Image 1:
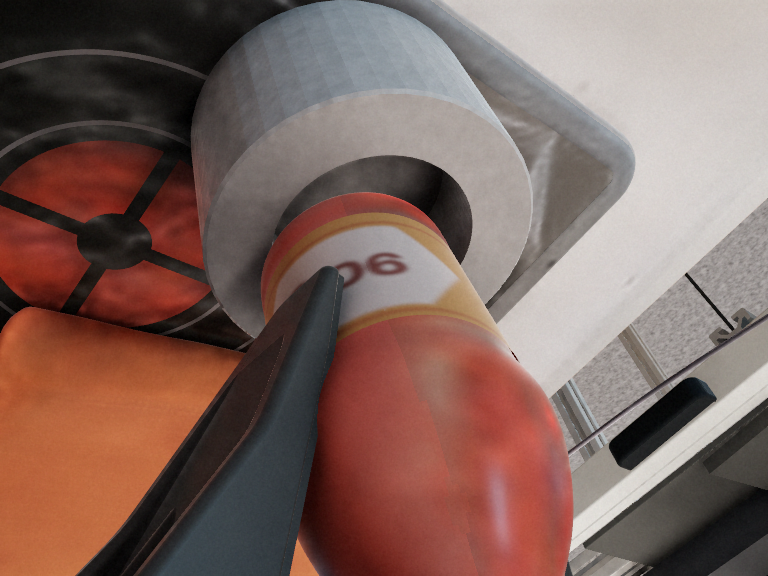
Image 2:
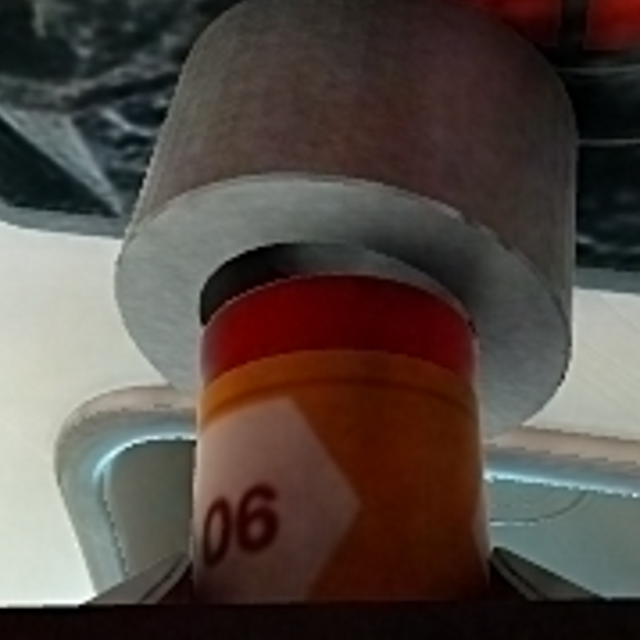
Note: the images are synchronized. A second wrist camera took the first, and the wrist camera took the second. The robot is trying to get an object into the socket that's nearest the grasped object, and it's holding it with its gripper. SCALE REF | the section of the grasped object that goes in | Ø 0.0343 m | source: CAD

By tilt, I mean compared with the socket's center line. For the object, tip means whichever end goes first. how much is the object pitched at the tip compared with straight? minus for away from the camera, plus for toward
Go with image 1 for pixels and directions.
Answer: -13°
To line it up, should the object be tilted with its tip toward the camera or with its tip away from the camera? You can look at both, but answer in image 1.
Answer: Tilt it 13° with its tip toward the camera.
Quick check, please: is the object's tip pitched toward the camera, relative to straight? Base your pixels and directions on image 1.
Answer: No
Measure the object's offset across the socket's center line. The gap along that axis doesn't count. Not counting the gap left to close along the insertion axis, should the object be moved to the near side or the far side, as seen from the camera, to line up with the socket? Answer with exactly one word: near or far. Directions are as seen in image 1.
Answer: near
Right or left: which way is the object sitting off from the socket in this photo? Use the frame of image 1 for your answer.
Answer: left
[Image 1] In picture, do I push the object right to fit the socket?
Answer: Yes
